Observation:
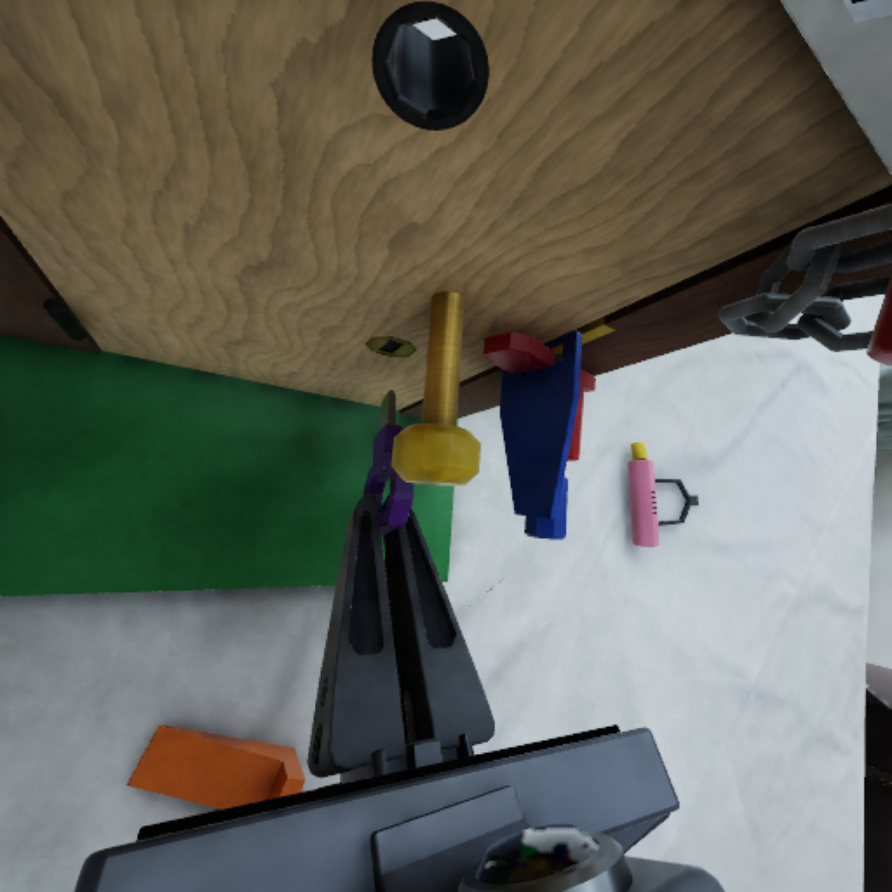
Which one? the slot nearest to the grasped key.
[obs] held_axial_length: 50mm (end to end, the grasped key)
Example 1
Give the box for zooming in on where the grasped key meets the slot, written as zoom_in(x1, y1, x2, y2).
zoom_in(300, 260, 540, 500)
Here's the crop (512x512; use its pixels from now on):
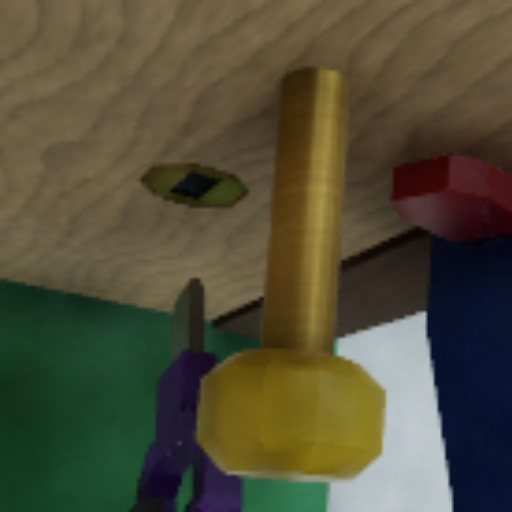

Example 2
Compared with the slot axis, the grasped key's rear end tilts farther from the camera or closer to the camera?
Closer

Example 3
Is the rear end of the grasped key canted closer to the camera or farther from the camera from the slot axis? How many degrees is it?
Closer, 13°

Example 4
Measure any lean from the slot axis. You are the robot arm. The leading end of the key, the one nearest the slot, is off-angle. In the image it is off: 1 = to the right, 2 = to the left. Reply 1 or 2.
2

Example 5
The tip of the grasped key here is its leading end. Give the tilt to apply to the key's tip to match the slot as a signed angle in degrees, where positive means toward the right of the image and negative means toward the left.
+4°

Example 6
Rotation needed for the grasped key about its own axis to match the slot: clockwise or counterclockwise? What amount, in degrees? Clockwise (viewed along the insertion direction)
Hard to tell from this view: somewhere between 20° clockwise and 14° counterclockwise. A closer look or another angle would help.

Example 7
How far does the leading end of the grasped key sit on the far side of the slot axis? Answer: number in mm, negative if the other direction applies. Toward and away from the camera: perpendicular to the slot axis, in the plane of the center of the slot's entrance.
-7

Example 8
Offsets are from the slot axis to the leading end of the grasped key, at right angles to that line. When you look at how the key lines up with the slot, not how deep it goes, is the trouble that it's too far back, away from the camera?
No
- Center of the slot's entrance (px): (194, 185)
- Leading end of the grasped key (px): (189, 286)
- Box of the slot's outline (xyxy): [173, 173, 219, 197]
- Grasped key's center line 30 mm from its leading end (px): (184, 451)
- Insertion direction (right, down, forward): [0.08, -0.99, 0.15]
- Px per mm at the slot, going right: 5.5
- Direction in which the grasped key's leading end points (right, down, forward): [-0.03, -0.93, 0.36]
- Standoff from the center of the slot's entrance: 21 mm
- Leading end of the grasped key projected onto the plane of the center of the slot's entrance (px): (200, 171)
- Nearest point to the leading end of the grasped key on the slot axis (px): (182, 296)
